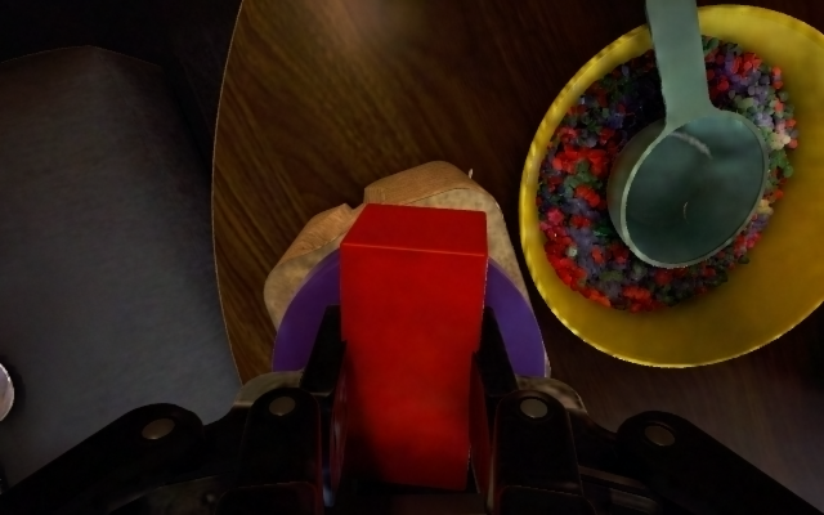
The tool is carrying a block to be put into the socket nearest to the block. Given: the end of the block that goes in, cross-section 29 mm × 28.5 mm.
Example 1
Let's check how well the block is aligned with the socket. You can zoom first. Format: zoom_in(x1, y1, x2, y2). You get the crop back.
zoom_in(210, 25, 700, 515)
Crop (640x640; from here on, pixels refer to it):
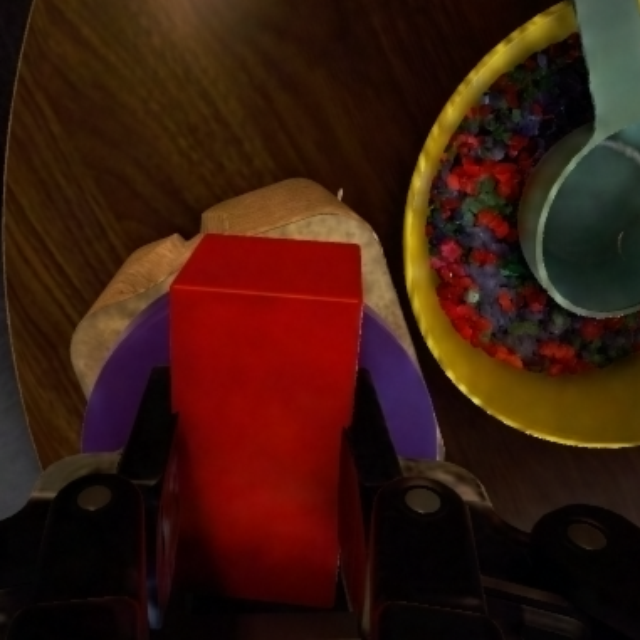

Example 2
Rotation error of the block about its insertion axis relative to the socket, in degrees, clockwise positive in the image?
+8

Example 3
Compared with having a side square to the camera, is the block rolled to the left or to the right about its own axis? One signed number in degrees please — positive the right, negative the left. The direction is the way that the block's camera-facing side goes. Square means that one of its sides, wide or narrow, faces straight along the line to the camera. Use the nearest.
-5

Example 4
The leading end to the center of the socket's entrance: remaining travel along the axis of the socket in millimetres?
2 mm

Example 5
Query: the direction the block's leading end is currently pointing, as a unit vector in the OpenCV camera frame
[-0.04, 0.93, 0.37]

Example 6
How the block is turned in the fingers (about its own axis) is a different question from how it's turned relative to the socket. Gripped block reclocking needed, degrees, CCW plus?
+6°

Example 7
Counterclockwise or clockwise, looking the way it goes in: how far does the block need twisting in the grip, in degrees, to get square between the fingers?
counterclockwise, 6 degrees

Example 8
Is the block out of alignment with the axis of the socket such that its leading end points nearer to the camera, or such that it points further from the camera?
Further

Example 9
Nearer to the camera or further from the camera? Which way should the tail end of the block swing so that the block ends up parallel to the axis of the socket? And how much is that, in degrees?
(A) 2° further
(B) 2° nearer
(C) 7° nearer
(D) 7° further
D

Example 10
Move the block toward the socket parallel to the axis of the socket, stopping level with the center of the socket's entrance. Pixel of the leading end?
[261, 558]

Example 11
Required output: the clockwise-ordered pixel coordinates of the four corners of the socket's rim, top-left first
[194, 515], [341, 513], [368, 611], [183, 614]

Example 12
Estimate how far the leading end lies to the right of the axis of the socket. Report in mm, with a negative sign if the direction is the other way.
-2

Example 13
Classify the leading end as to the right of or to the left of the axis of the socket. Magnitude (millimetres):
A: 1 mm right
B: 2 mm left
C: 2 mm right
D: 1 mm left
B

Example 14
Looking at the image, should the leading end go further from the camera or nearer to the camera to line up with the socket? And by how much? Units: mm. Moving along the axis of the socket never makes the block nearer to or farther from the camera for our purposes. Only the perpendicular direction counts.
0 mm

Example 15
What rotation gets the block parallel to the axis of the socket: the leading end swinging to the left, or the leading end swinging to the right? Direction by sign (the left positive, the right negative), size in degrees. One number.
-2

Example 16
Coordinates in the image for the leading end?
[261, 547]
